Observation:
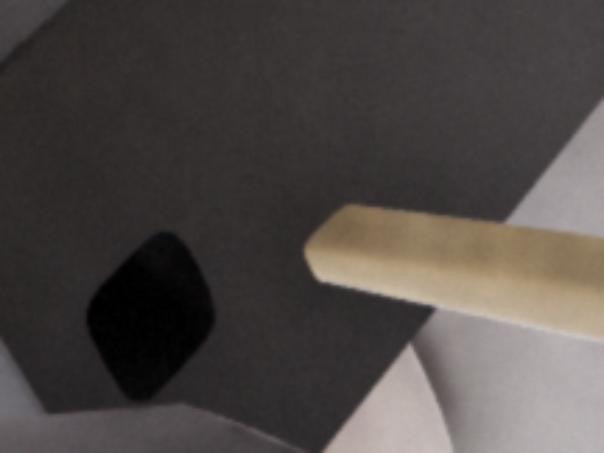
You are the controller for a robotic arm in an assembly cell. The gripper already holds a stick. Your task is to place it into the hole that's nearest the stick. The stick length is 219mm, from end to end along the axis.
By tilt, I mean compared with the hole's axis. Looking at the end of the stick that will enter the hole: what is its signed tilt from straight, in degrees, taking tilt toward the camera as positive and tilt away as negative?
-6°
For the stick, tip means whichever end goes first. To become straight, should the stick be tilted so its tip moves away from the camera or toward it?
It should be tilted so its tip moves toward the camera.
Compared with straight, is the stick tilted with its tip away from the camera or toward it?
It's tilted with its tip away from the camera.
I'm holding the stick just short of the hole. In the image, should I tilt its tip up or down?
Down
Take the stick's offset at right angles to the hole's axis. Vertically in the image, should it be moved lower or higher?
Lower
